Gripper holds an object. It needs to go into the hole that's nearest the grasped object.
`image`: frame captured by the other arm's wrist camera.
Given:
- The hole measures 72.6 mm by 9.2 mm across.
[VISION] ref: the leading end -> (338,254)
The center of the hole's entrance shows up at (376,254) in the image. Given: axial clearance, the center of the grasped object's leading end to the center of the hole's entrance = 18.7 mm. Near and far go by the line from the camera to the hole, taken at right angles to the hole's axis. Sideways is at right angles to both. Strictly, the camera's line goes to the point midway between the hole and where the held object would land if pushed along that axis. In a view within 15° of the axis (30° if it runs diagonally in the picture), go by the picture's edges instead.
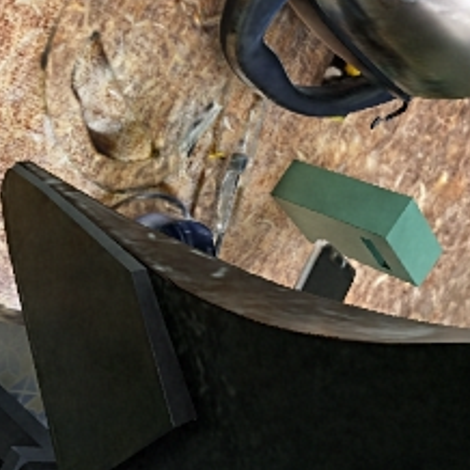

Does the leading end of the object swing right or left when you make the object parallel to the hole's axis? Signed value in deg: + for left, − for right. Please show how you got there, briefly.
Leading end at (338,254)
30 mm back along its center line: (324,282)
If it were straight, that would be at (320,281)
The difference has a component of 4.4 px right
At about 1.39 px/mm, that's 4.4 / 1.39 = 3.2 mm
Its back end leans asin(3.2 / 30) = 6° that way, so its leading end points left
Final answer: -6
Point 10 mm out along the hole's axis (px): (369,263)
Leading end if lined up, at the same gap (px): (364,270)
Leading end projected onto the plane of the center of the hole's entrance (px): (350,237)
